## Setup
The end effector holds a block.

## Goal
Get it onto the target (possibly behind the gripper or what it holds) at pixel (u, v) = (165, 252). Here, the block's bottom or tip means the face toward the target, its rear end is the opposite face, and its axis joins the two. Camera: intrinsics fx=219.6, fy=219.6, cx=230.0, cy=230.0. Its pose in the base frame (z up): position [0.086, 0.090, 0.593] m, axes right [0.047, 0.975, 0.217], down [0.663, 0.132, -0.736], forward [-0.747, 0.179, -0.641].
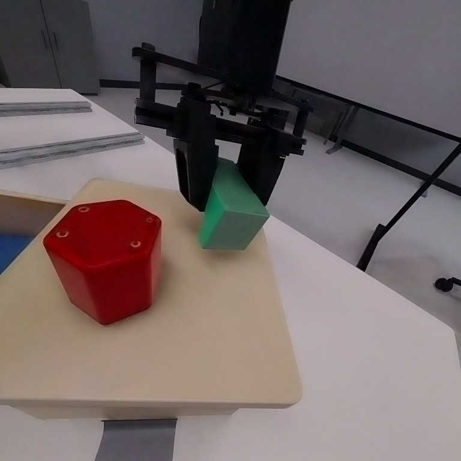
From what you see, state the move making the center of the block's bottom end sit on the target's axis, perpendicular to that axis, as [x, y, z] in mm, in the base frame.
[18.6, -25.4, 0.0]
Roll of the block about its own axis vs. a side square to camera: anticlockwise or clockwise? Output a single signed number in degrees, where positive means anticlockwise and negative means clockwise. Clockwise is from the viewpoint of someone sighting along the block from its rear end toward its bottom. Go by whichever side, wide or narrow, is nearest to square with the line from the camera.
33
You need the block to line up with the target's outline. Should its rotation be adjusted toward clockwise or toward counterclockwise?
It should be adjusted toward clockwise.
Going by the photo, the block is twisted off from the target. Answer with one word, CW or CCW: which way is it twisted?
CCW
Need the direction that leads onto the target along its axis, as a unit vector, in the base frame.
[0.00, 0.00, -1.00]
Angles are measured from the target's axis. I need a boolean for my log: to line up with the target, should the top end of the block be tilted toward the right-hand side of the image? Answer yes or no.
no
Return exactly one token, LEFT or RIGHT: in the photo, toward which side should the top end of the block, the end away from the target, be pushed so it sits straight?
LEFT
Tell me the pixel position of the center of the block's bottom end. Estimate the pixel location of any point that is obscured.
(210, 216)
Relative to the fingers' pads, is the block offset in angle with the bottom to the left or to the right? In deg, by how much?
left, 7°
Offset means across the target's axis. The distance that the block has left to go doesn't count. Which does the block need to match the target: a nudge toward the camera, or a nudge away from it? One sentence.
It needs a nudge toward the camera.
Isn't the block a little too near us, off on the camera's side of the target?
No
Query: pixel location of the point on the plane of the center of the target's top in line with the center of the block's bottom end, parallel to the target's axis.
(206, 237)
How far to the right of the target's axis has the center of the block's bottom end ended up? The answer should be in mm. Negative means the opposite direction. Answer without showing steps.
26
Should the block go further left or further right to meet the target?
left
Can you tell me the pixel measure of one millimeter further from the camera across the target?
1.2
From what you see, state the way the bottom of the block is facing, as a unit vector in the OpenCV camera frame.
[-0.42, 0.71, 0.57]
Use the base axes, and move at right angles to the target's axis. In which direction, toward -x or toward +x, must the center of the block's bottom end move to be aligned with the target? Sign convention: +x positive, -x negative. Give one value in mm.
19
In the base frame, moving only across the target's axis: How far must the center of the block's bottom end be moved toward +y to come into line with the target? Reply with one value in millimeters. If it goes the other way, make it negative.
-25
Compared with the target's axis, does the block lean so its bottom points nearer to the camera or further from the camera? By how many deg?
nearer, 1°
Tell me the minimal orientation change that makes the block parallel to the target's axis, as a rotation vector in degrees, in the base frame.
[13, 2, 0]
